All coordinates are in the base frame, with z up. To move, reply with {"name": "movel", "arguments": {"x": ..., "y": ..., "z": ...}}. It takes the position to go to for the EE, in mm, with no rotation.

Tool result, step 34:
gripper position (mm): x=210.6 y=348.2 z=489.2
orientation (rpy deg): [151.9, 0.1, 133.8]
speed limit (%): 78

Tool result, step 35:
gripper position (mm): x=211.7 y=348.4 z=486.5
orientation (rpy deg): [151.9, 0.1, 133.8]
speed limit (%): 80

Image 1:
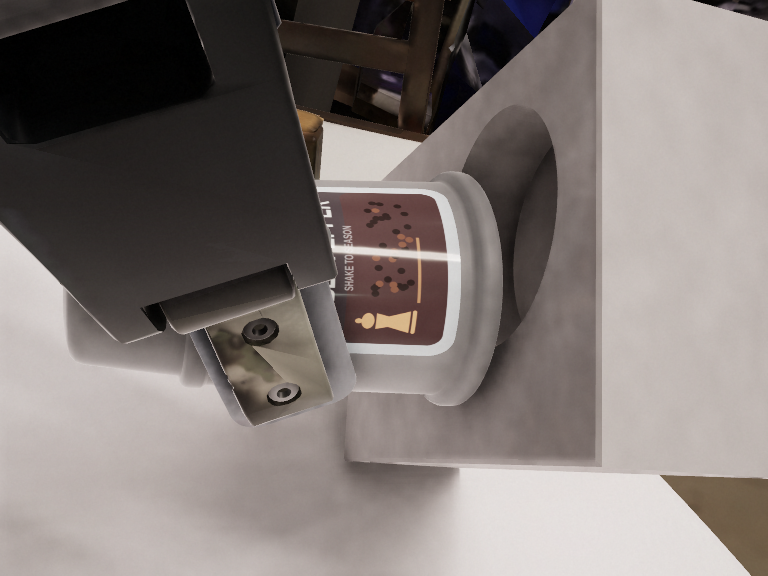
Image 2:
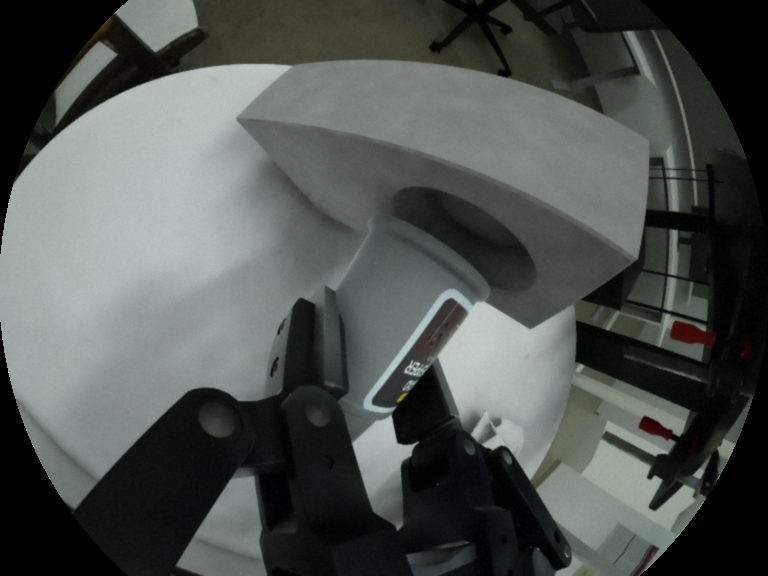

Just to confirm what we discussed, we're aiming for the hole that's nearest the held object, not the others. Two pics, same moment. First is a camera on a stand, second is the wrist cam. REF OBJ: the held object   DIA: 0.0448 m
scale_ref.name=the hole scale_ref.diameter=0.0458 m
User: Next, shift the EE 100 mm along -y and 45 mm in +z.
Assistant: {"name": "movel", "arguments": {"x": 211.7, "y": 248.4, "z": 531.5}}
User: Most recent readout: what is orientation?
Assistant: [151.9, 0.1, 133.8]
